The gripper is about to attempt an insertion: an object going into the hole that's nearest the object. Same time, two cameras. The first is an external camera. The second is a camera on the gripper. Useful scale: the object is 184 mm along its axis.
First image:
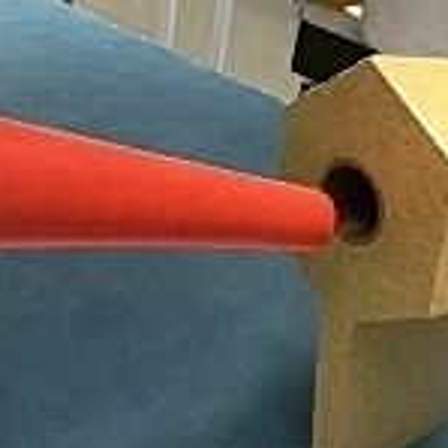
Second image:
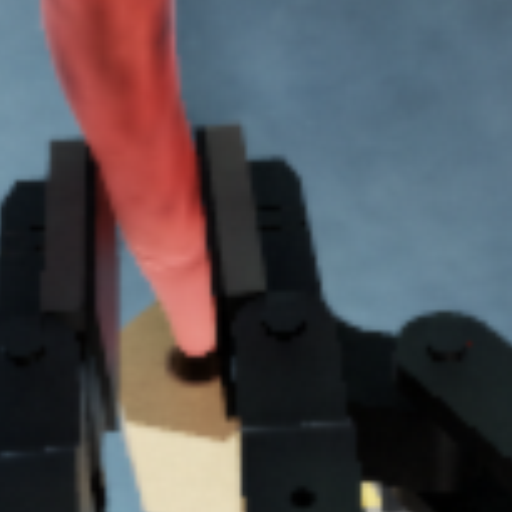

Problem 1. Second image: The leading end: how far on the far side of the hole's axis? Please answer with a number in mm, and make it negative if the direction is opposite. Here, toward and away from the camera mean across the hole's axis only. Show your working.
The second image: leading end at (196, 335), hole at (199, 361)
The first image: leading end at (313, 220), hole at (349, 202)
Let g be the gap along the axis, d the offset away from the second image's camera, and s the offset to the right in the second image
s ≈ 0.0 mm
In the second image it looks 4.9 mm out along the axis: 0.55 g + 0.84 d = 4.9
In the first image it looks 1.5 mm across the axis (down is positive): 0.82 d - 0.57 s = 1.5
Solving: g = 6.1 mm, d = 1.8 mm
Answer: +1.8
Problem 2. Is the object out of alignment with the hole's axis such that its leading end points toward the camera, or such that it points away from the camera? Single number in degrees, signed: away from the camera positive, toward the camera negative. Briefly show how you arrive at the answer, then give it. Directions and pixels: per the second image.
Leading end at (196, 335)
50 mm back along its center line: (178, 235)
If it were straight, that would be at (175, 162)
The difference has a component of 66.1 px toward the camera
At about 4.89 px/mm, that's 66.1 / 4.89 = 13.5 mm
Its rear end leans asin(13.5 / 50) = 16° that way, so its leading end points away from the camera
Answer: +16
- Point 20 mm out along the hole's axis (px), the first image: (223, 224)
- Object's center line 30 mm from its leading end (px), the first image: (96, 192)
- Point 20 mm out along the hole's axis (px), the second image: (192, 301)
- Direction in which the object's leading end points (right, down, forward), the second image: [-0.02, 0.25, 0.97]
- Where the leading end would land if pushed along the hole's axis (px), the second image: (198, 353)
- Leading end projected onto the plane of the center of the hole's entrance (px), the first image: (347, 213)
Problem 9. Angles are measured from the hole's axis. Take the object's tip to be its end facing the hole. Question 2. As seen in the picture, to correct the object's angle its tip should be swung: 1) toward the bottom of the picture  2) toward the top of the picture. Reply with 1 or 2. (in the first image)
2
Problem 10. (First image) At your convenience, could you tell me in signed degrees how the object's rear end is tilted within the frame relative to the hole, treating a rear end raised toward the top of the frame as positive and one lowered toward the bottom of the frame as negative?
+12°
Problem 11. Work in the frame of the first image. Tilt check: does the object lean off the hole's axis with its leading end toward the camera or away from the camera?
Away
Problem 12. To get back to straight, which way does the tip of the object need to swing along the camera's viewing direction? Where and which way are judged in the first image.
Toward the camera
